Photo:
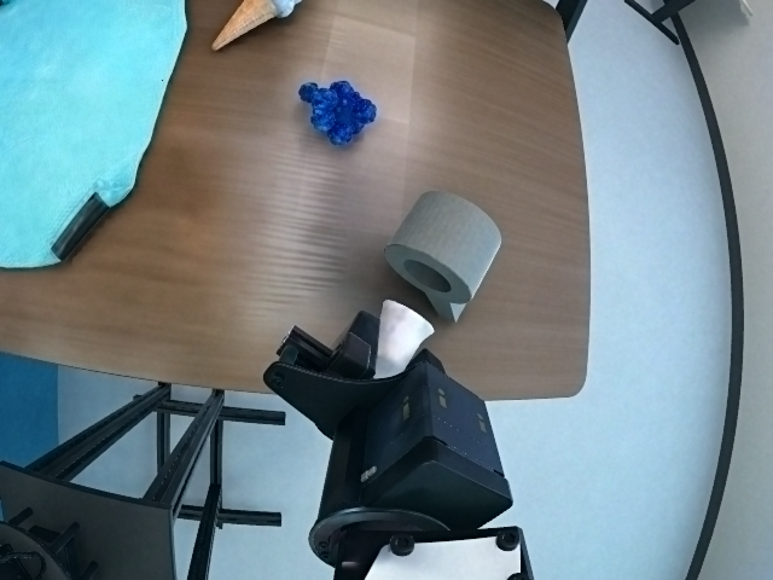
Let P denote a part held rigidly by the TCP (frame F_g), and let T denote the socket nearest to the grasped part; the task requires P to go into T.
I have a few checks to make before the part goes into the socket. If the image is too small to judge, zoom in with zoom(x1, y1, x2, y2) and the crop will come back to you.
zoom(300, 240, 500, 440)
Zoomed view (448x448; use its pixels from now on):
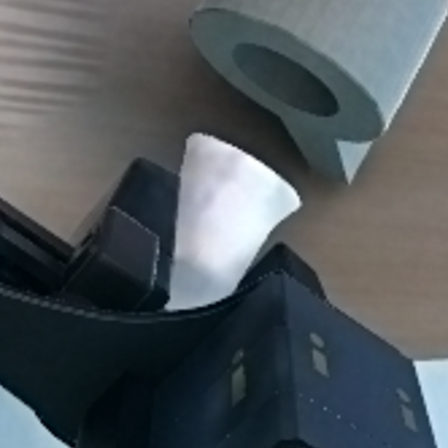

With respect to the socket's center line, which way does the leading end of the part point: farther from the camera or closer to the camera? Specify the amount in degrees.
1° closer

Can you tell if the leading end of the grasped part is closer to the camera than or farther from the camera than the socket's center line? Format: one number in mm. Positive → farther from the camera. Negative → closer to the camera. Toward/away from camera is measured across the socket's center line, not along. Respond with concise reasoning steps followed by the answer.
Leading end at (245, 169), socket at (284, 80)
Gap along the axis ≈ 30.9 mm
Pushed straight in, it lands at (310, 59)
Its miss has a component of 31.3 px closer to the camera
Scale that way ≈ 1.41 px/mm
Offset = 31.3 / 1.41 = 22.2 mm
Answer: -22.2
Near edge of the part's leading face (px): (253, 157)
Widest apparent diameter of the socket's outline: 124 px
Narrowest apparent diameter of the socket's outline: 42 px
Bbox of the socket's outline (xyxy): [231, 42, 339, 116]
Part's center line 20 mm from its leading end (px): (198, 244)
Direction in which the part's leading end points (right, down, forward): [0.53, -0.82, 0.24]
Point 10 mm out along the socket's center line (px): (265, 112)
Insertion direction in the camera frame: [0.52, -0.82, 0.25]
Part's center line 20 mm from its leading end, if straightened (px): (199, 245)
